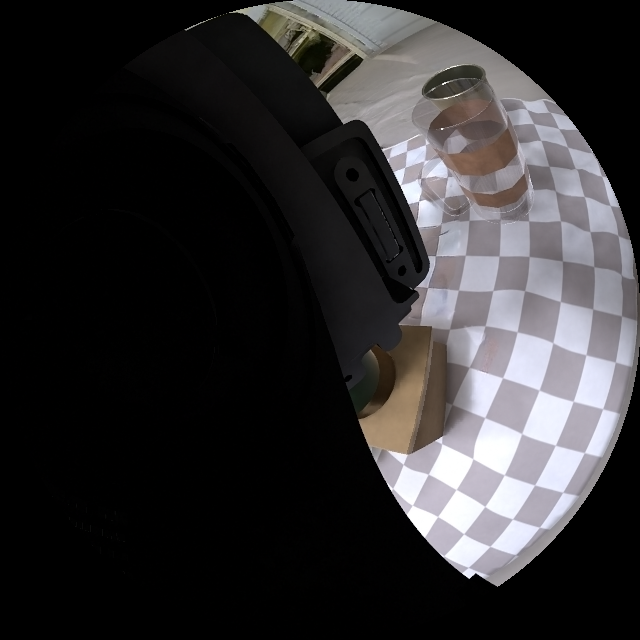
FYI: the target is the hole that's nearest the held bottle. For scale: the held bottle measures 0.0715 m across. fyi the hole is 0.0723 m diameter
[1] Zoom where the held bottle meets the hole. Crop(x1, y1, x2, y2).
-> crop(260, 320, 440, 500)
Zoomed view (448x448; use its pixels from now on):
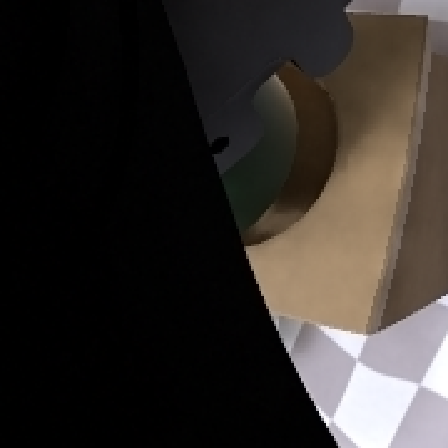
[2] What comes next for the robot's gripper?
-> Swing the held bottle's tail end 6° right and 9° down in the image, pivoting on its leading end. Move the held bottle 10.2 mm right and 3.7 mm up in the image. Then guide it straight in.
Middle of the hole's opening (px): (230, 142)
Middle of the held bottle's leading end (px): (193, 151)
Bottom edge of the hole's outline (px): (237, 249)
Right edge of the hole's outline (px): (337, 118)
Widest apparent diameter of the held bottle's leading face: 220 px
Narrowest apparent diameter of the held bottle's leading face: 166 px
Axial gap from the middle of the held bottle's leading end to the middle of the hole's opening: 7.8 mm
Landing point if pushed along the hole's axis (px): (203, 157)
